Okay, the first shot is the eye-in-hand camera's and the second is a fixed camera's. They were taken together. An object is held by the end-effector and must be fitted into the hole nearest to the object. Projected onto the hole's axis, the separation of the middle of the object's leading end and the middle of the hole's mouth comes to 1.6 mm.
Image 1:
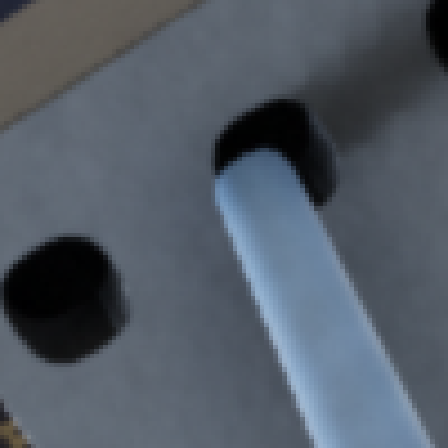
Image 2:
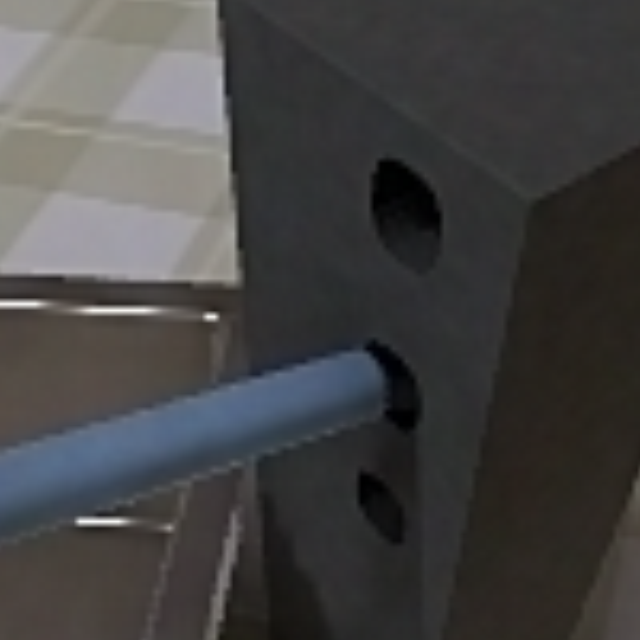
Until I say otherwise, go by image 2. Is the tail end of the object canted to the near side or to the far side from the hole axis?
far side

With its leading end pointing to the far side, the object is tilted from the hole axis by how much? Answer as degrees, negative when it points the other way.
-2.5

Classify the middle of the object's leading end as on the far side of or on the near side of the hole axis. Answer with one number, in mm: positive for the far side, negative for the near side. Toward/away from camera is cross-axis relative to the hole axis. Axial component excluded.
-1

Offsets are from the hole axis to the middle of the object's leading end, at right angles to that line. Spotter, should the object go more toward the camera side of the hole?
No

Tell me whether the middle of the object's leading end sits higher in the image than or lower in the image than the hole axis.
higher

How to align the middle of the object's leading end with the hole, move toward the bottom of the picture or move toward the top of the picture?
down

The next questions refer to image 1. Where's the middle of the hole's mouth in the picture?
(277, 164)

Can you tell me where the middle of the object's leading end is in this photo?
(255, 184)

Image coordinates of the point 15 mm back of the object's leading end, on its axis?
(304, 294)

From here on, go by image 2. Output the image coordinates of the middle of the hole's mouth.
(391, 387)

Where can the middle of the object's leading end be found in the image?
(377, 380)

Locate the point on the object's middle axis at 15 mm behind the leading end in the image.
(201, 435)

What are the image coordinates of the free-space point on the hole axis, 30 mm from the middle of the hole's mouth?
(68, 574)

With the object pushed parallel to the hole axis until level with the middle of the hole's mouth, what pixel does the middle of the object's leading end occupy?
(393, 371)

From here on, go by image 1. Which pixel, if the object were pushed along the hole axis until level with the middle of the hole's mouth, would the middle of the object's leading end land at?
(251, 178)
